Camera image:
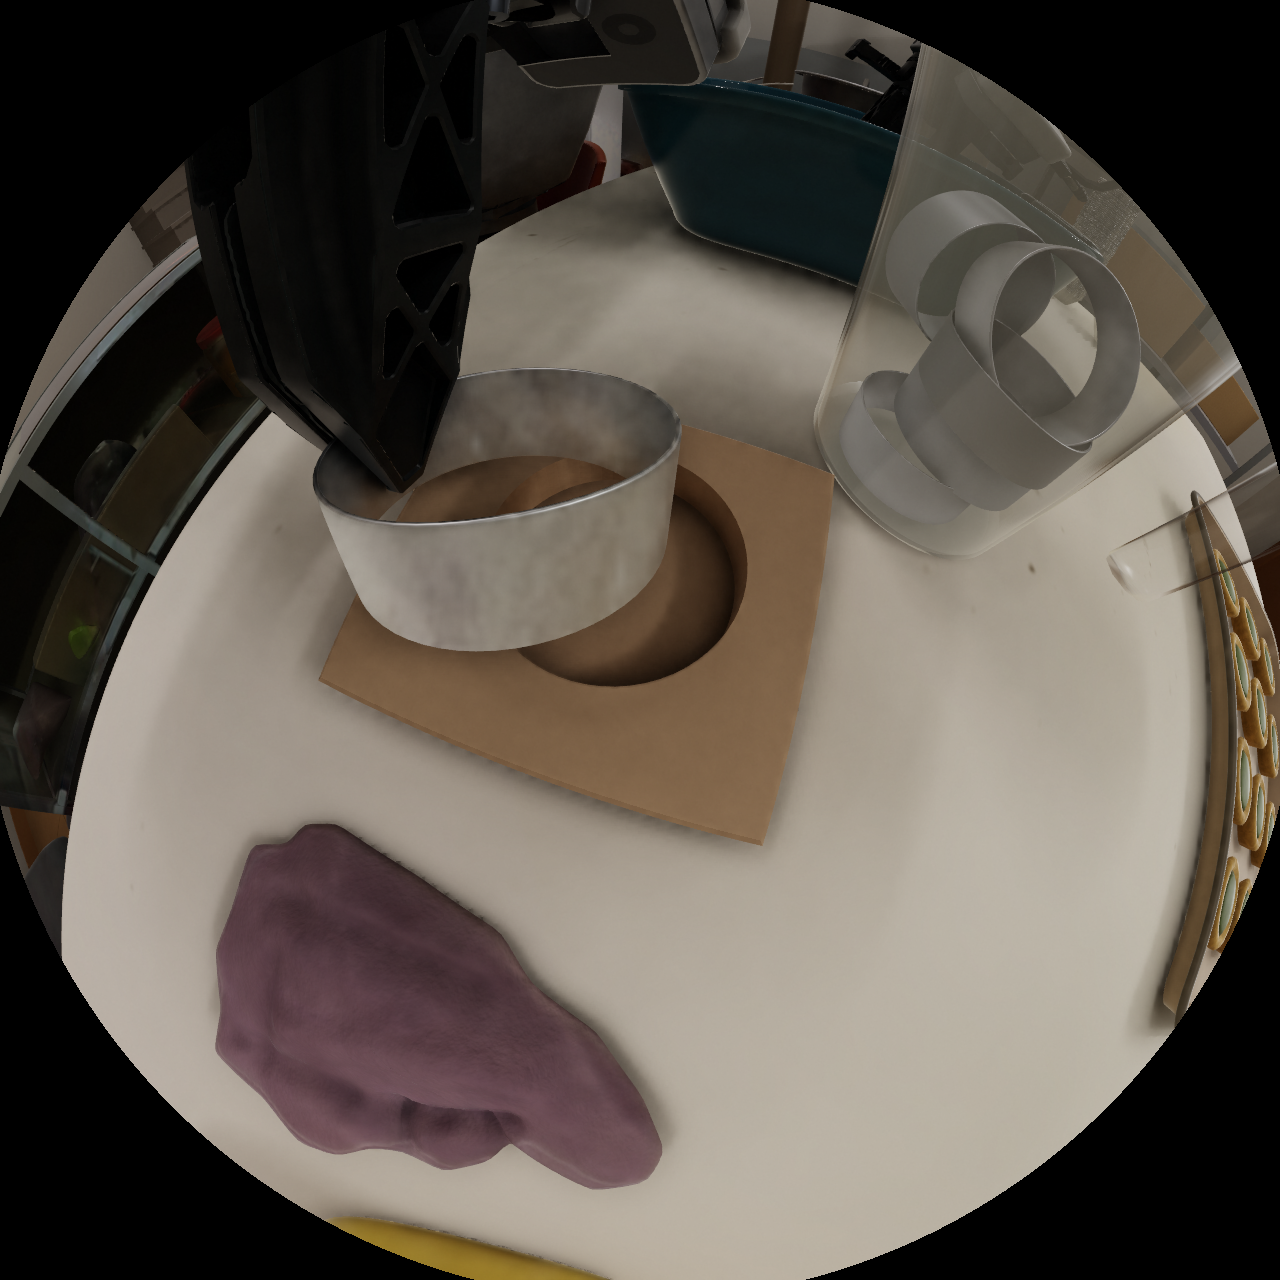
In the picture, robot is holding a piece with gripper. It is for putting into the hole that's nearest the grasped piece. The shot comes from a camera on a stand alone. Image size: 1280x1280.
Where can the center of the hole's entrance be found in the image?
(613, 551)
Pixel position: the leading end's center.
(506, 526)
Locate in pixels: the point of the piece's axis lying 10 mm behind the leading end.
(498, 467)
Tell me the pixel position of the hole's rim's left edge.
(480, 580)
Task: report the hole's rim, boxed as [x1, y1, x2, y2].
[481, 450, 746, 686]
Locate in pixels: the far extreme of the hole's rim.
(588, 452)
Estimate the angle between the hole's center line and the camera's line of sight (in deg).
29
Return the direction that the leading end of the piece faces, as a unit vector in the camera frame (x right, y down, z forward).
[-0.07, 0.64, 0.76]
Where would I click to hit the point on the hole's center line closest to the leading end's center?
(612, 496)
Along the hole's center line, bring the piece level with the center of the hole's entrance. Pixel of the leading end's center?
(527, 577)
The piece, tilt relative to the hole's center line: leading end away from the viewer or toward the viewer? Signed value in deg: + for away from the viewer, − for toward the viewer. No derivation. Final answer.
-21
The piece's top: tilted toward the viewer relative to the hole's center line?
No
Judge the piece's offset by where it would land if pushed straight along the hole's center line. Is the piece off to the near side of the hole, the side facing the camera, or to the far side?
near
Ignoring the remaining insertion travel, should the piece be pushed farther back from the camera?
Yes.
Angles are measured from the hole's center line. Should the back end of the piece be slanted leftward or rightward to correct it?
It should be slanted leftward.
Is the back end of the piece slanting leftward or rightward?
It slants rightward.
